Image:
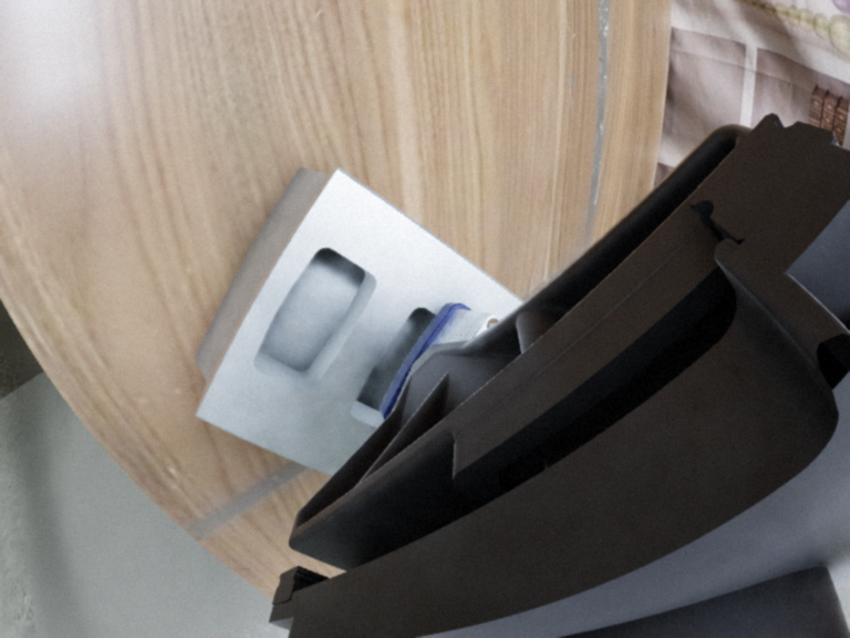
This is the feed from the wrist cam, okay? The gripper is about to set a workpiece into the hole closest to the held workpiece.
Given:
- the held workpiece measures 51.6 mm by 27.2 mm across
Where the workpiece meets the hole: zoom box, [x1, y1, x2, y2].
[300, 210, 550, 460]
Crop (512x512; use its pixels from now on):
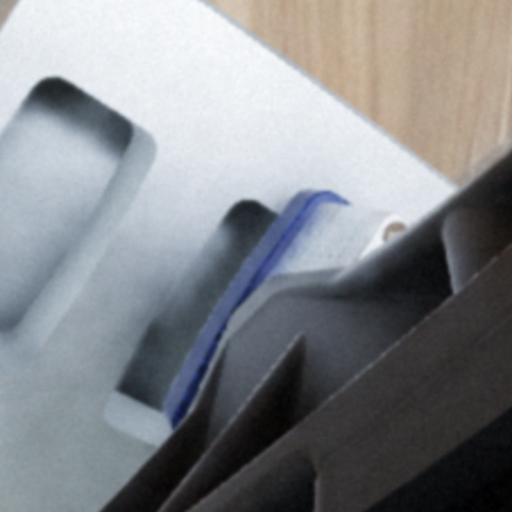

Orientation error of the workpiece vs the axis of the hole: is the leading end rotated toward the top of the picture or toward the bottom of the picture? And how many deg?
11 degrees down

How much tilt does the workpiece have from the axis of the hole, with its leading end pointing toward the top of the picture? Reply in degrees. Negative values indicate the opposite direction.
-11

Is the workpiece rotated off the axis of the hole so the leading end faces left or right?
Right

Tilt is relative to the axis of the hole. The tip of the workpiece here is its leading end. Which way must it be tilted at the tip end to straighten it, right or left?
left

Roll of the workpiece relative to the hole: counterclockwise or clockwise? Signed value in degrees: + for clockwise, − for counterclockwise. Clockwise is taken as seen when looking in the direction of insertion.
+2

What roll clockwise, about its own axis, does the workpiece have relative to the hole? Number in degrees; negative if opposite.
+2

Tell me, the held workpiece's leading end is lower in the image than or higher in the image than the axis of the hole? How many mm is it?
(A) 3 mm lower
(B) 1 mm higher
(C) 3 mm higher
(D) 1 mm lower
C
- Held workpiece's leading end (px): (278, 329)
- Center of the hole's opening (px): (219, 336)
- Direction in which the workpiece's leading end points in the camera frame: [-0.28, -0.08, 0.96]
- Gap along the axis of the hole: 7 mm
